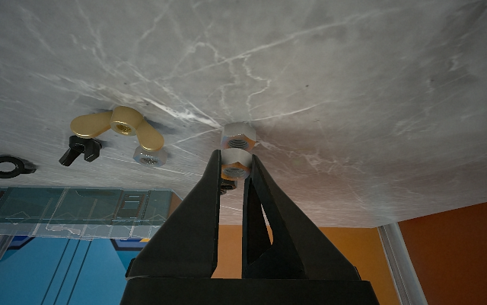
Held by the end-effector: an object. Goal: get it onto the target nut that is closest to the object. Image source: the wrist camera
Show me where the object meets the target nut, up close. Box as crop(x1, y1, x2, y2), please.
crop(180, 100, 280, 200)
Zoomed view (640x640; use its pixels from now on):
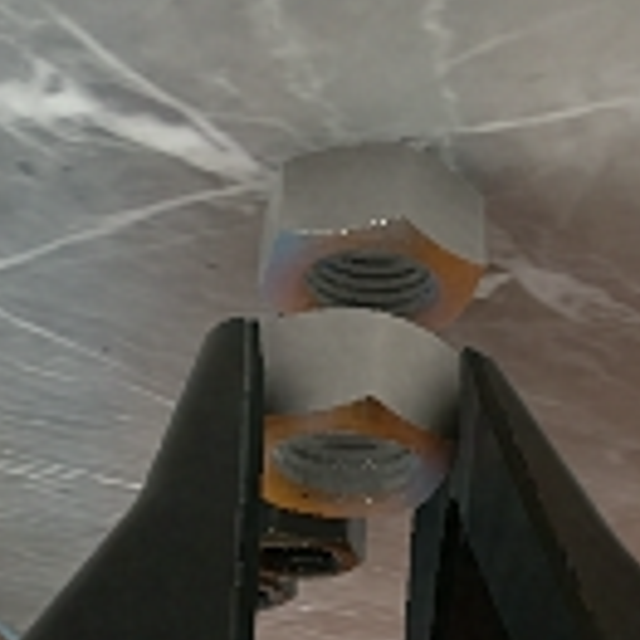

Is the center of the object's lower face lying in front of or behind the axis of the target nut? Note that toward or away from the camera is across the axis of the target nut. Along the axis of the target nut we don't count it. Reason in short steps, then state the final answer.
Leading end at [347, 368], target nut at [368, 291]
Gap along the axis ≈ 11.1 mm
Pushed straight on, it lands at [351, 279]
Its miss has a component of 11.3 px toward the viewer
Scale that way ≈ 4.69 px/mm
Offset = 11.3 / 4.69 = 2.4 mm
Answer: in front

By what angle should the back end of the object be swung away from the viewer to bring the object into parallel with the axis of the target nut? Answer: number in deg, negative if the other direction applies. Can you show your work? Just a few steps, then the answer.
Leading end at [347, 368]
10 mm back along its center line: [343, 451]
If it were straight, that would be at [343, 454]
The difference has a component of 2.7 px toward the viewer
At about 3.91 px/mm, that's 2.7 / 3.91 = 0.7 mm
Its back end leans asin(0.7 / 10) = 4° that way, so its leading end points away from the viewer
Answer: 4
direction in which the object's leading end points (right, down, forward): [0.02, -0.84, 0.55]
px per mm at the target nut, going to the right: 8.9
